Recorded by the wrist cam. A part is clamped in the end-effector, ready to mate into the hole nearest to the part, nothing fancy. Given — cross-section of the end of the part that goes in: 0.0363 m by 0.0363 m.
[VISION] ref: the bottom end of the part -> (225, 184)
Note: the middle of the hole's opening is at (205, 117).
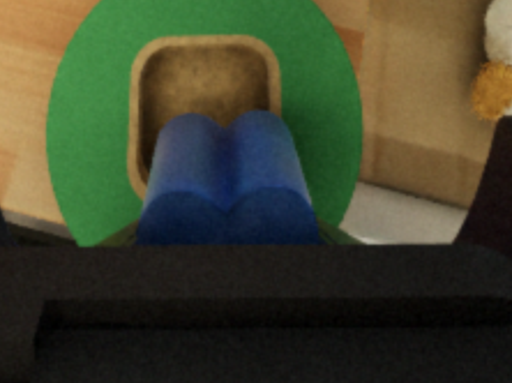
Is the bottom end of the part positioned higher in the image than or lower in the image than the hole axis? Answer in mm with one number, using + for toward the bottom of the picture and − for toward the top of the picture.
14.9
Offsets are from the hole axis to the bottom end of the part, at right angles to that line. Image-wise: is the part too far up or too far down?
Too far down
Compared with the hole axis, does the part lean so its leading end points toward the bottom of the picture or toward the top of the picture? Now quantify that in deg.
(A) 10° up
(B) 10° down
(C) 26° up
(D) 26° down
A
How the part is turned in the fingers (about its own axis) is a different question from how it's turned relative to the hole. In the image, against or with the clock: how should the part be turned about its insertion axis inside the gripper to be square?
with the clock
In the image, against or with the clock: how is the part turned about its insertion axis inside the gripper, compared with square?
against the clock
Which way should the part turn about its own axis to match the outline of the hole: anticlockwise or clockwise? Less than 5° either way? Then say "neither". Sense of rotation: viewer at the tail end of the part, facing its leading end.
neither
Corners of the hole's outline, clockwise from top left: (140, 45), (270, 43), (275, 195), (135, 198)
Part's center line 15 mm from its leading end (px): (226, 217)
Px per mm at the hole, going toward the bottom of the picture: 4.1
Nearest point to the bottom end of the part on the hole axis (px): (205, 120)
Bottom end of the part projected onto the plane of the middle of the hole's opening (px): (225, 179)
